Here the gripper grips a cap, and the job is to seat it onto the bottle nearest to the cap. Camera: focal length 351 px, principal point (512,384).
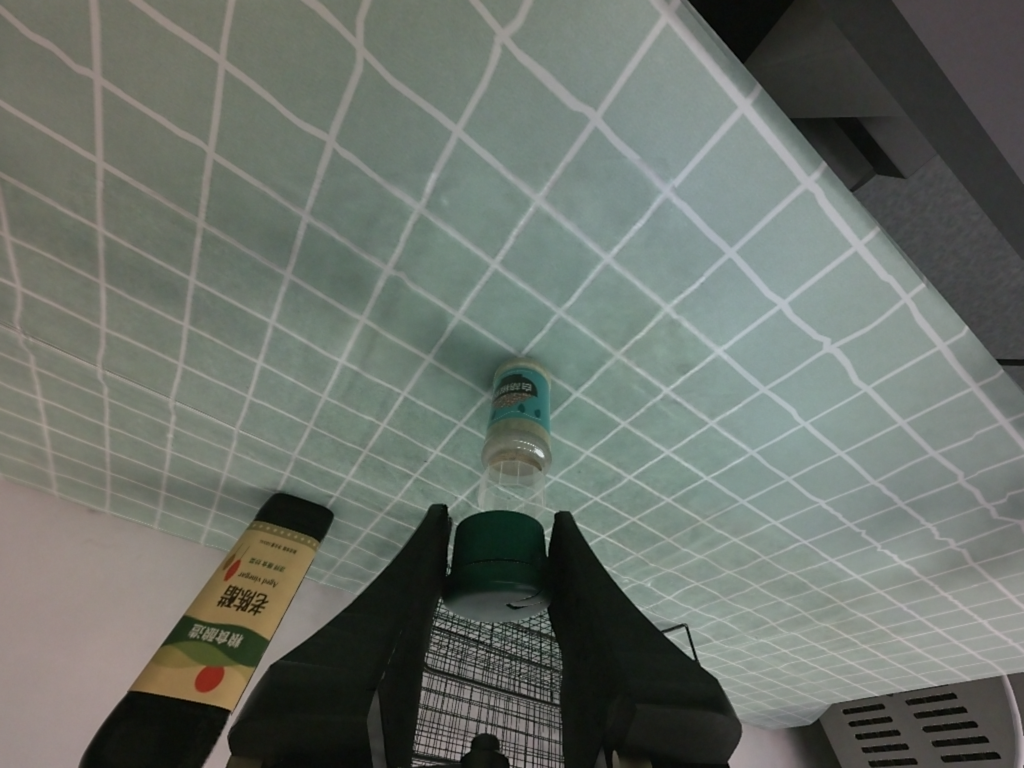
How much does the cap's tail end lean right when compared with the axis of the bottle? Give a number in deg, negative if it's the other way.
5
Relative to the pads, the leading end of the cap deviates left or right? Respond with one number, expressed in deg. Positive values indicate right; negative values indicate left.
-1
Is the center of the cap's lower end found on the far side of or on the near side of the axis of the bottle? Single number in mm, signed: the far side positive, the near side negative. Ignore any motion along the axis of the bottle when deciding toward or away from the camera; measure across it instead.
-16.6
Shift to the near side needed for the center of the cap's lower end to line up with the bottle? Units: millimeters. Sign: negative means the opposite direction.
-16.6
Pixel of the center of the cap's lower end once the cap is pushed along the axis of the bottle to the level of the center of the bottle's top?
(505,481)
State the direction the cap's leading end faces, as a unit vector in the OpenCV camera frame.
[-0.01, -0.65, 0.76]
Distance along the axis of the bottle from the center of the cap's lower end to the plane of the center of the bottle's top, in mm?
23.8 mm
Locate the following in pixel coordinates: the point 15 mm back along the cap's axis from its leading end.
(499,575)
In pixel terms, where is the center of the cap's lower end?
(500,533)
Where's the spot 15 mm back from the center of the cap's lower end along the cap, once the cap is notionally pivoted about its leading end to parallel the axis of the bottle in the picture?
(495,574)
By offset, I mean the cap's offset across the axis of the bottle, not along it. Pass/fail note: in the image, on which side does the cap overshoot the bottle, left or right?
Left
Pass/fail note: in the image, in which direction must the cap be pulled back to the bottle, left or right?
Right
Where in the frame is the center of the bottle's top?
(511,504)
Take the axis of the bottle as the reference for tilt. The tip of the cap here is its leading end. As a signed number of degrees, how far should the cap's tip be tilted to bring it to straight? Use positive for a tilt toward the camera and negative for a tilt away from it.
-4°
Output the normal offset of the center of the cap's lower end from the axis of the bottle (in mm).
17.0
